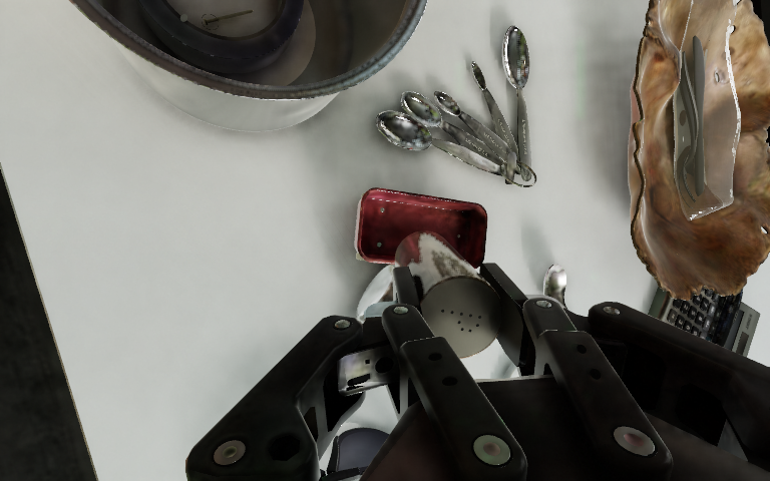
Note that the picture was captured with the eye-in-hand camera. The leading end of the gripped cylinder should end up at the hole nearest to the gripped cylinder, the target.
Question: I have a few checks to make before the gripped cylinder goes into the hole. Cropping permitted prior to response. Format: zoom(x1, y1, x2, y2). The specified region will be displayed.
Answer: zoom(280, 60, 690, 470)
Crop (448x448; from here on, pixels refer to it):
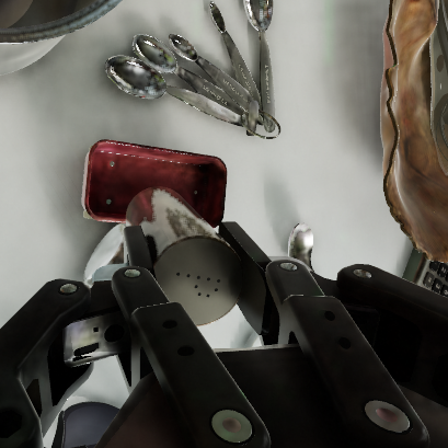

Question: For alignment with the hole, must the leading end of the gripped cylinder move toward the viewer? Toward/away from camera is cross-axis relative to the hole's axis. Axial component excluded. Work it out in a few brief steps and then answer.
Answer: Leading end at (156, 217), hole at (161, 186)
Gap along the axis ≈ 37.5 mm
Pushed straight in, it lands at (126, 213)
Its miss has a component of 34.0 px toward the viewer
Scale that way ≈ 1.46 px/mm
Offset = 34.0 / 1.46 = 23.3 mm
Answer: no

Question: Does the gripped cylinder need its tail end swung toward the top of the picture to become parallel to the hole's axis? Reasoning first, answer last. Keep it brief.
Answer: Leading end at (156, 217)
50 mm back along its center line: (177, 250)
If it were straight, that would be at (215, 224)
The difference has a component of 27.7 px toward the bottom of the picture
At about 2.46 px/mm, that's 27.7 / 2.46 = 11.3 mm
Its tail end leans asin(11.3 / 50) = 13° that way, so its leading end points toward the top of the picture
Answer: yes

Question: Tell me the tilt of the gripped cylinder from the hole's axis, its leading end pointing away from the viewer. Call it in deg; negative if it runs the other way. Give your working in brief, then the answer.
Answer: Leading end at (156, 217)
50 mm back along its center line: (177, 250)
If it were straight, that would be at (215, 224)
The difference has a component of 32.0 px toward the viewer
At about 2.07 px/mm, that's 32.0 / 2.07 = 15.5 mm
Its tail end leans asin(15.5 / 50) = 18° that way, so its leading end points away from the viewer
Answer: 18

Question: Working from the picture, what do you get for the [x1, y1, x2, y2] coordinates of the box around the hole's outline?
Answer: [87, 140, 226, 227]

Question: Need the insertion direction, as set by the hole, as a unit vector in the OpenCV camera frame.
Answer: [-0.39, -0.01, 0.92]

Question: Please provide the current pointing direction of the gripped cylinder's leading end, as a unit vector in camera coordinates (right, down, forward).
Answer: [-0.07, -0.22, 0.97]

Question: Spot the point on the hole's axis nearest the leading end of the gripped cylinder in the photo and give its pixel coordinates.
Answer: (196, 186)
